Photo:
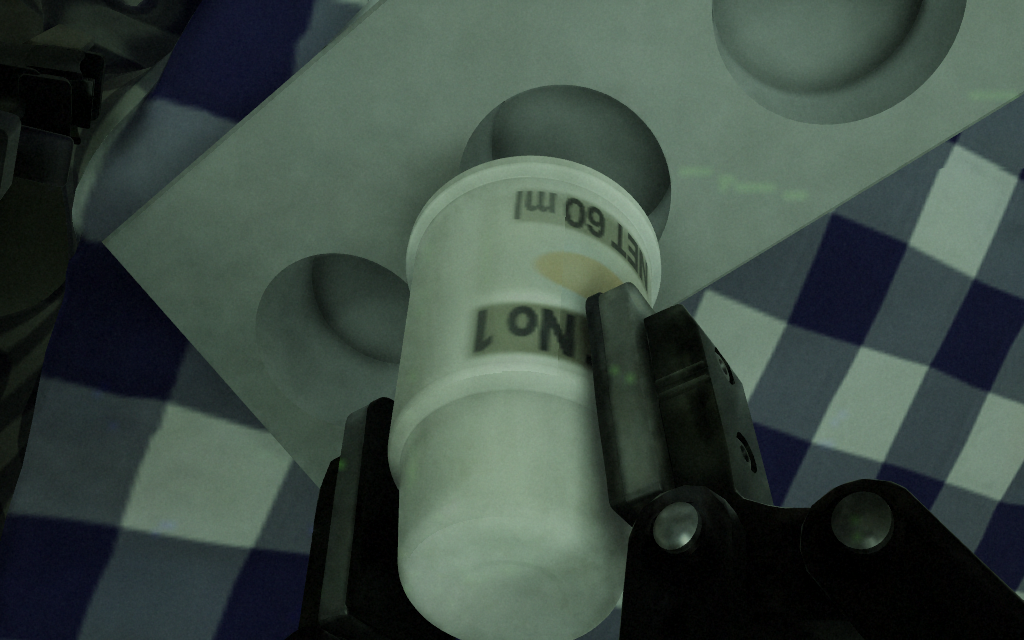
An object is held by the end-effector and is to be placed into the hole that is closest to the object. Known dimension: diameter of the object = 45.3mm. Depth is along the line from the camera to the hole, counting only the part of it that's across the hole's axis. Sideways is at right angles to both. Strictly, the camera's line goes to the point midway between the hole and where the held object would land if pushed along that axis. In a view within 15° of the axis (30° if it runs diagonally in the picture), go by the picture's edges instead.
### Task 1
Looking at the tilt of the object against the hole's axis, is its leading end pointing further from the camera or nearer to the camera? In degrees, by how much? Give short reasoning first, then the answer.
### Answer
Leading end at [533, 266]
50 mm back along its center line: [518, 470]
If it were straight, that would be at [472, 394]
The difference has a component of 55.3 px further from the camera
At about 6.26 px/mm, that's 55.3 / 6.26 = 8.8 mm
Its rear end leans asin(8.8 / 50) = 10° that way, so its leading end points nearer to the camera
Final answer: nearer, 10°
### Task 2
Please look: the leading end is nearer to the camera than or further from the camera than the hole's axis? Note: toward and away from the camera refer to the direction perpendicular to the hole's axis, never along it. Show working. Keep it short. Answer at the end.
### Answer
Leading end at [533, 266], hole at [562, 193]
Gap along the axis ≈ 37.8 mm
Pushed straight in, it lands at [561, 206]
Its miss has a component of 11.2 px further from the camera
Scale that way ≈ 4.47 px/mm
Offset = 11.2 / 4.47 = 2.5 mm
Final answer: further
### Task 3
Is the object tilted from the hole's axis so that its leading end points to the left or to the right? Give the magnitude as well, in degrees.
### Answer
left, 12°
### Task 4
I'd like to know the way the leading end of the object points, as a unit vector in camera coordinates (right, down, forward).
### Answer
[0.06, -0.61, 0.79]
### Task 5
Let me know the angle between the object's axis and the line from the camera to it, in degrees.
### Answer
35°
